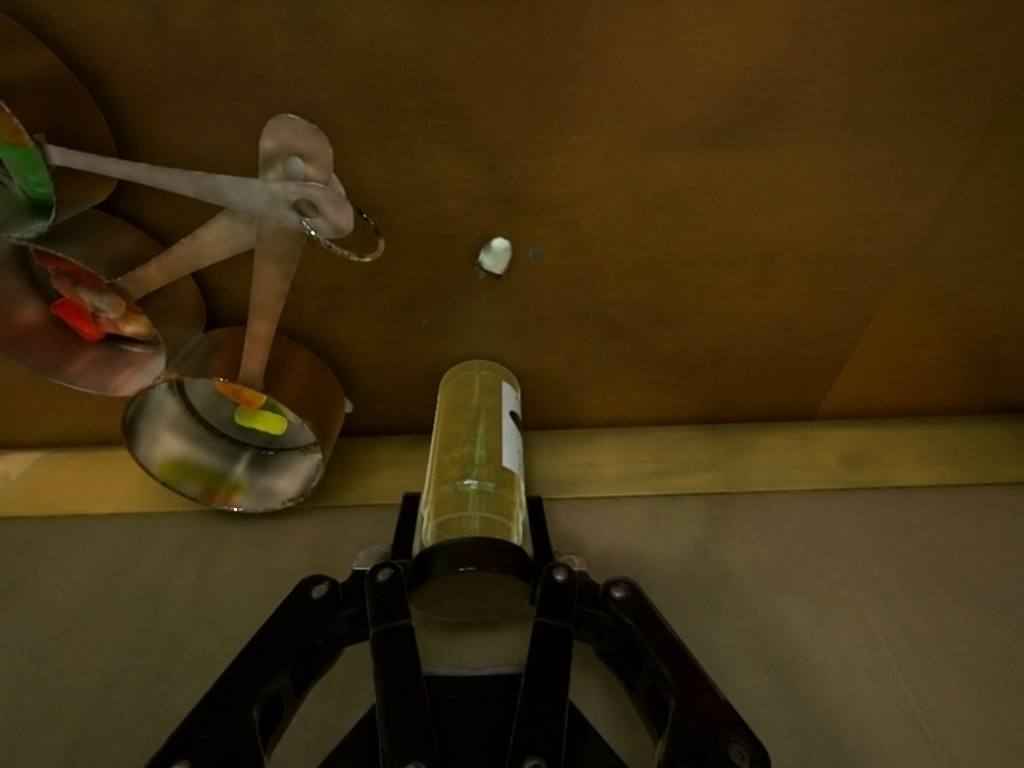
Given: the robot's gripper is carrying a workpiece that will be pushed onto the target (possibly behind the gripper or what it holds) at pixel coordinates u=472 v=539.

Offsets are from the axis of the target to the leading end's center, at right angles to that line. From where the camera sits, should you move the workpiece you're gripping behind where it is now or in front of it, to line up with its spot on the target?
In front
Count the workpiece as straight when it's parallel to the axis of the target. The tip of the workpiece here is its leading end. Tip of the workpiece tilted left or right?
Left
